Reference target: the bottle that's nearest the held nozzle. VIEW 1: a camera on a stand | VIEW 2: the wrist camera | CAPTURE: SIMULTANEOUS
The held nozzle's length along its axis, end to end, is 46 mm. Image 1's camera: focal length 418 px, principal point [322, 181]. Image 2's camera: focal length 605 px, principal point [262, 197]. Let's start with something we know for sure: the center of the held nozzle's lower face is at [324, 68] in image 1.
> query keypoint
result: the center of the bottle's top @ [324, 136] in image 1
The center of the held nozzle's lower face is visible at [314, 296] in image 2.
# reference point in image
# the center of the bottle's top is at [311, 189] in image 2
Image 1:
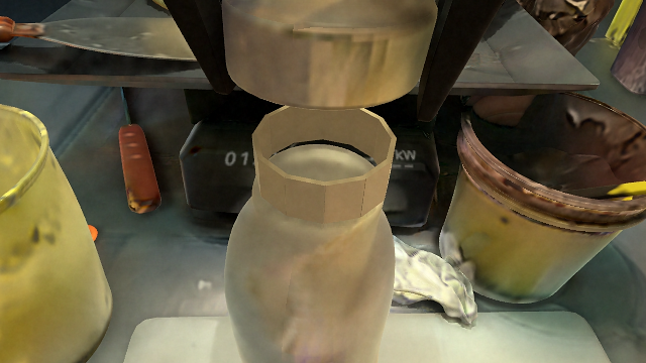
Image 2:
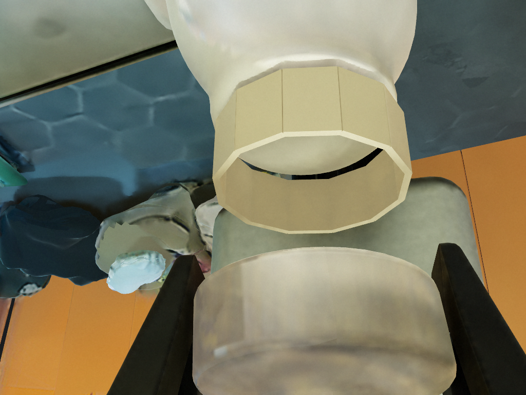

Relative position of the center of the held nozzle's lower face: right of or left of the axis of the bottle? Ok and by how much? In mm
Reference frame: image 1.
1 mm left

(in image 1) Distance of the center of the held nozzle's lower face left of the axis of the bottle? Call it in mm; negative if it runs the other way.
1

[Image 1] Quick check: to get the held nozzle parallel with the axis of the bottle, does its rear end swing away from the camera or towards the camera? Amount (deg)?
1° towards

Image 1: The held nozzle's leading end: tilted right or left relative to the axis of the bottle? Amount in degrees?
1° right
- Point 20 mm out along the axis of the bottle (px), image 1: [327, 68]
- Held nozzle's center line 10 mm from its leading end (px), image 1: [325, 25]
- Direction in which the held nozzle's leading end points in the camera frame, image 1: [-0.02, 0.75, 0.66]
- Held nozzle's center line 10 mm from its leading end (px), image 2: [315, 350]
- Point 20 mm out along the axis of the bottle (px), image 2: [315, 283]
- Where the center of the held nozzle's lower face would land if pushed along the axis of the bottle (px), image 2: [310, 196]
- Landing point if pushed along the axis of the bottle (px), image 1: [321, 142]

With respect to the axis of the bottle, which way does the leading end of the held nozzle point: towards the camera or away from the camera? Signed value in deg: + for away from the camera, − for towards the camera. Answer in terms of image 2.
1

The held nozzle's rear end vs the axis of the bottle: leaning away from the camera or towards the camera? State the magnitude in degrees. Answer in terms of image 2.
1° towards
